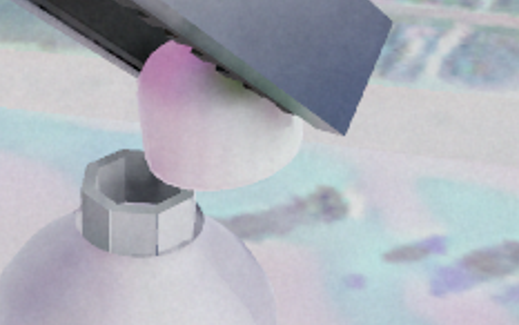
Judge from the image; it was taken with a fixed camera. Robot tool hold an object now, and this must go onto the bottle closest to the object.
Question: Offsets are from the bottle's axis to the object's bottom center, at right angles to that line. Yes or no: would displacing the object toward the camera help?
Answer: Yes
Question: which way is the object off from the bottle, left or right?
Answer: right
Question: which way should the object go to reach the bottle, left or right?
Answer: left
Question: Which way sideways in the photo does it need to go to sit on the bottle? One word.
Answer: left
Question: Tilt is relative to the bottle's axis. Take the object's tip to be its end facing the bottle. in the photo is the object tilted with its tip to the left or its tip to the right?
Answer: right
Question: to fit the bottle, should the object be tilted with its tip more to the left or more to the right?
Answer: left
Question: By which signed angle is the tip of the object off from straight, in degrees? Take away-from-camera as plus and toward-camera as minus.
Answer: +3°
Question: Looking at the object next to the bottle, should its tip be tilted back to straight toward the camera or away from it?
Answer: Its tip should be tilted back toward the camera.
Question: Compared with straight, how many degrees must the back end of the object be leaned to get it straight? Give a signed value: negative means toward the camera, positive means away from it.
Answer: +3°
